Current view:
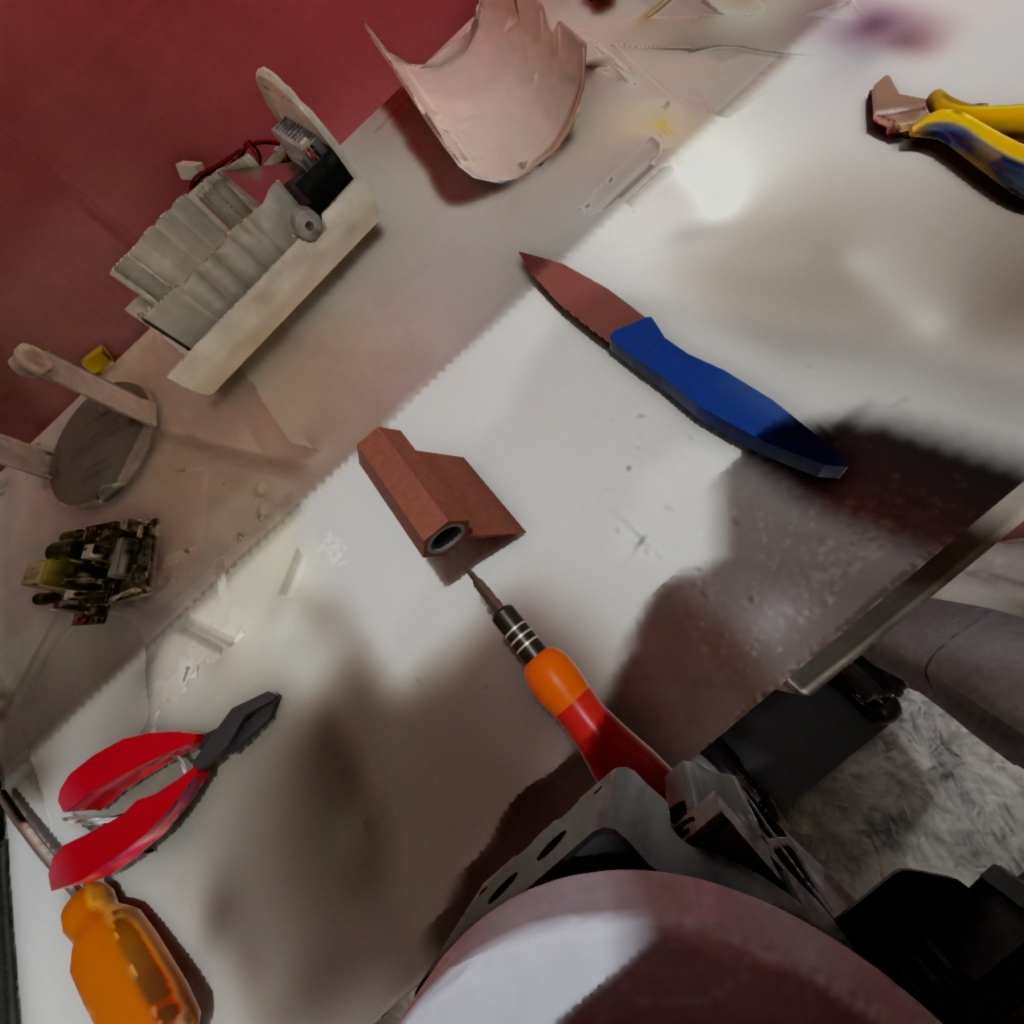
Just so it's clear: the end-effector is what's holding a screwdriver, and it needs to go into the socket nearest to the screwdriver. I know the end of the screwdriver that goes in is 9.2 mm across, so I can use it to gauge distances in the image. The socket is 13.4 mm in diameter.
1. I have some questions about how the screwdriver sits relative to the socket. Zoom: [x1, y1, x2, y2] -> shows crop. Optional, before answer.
[380, 510, 530, 660]
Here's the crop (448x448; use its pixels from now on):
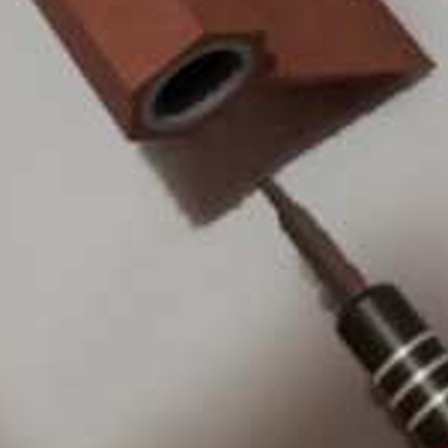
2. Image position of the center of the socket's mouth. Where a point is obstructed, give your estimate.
(198, 86)
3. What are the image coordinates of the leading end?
(251, 163)
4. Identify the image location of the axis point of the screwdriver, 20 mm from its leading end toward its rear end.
(349, 288)
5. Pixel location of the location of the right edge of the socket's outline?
(241, 55)
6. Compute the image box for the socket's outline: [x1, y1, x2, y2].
[152, 49, 243, 122]
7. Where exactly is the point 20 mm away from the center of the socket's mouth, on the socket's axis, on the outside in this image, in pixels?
(284, 204)
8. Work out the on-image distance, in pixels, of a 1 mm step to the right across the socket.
7.9
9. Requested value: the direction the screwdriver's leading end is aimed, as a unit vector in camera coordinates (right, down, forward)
[-0.62, -0.70, 0.35]
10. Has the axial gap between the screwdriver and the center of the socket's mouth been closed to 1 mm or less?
no
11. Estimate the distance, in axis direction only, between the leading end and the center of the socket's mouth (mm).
13 mm
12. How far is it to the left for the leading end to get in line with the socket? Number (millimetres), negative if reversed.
0
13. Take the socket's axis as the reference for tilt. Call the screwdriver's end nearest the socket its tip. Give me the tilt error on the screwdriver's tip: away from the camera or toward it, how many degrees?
Toward the camera, 4.9°
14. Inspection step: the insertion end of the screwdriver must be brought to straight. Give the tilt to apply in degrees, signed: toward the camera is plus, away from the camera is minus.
-4.9°
